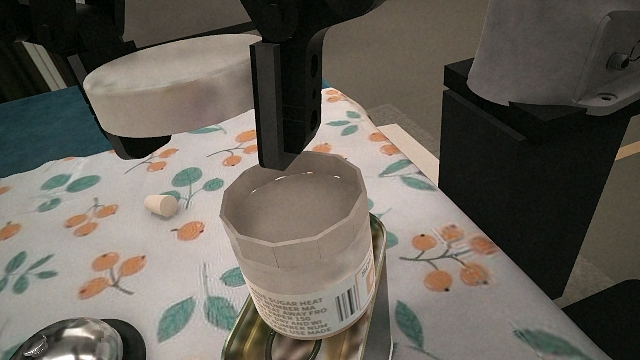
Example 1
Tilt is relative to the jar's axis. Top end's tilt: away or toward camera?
away

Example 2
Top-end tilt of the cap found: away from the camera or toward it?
The top end is tilted 3° away from the camera.

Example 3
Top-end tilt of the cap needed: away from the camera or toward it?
The top end needs tilting 3° toward the camera.

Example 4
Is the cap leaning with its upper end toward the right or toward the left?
Its upper end is leaning toward the right.

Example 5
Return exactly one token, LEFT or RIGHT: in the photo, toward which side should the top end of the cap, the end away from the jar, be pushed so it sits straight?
LEFT

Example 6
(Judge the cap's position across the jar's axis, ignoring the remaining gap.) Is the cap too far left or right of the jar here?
left

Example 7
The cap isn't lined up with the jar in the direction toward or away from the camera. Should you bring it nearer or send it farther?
Nearer
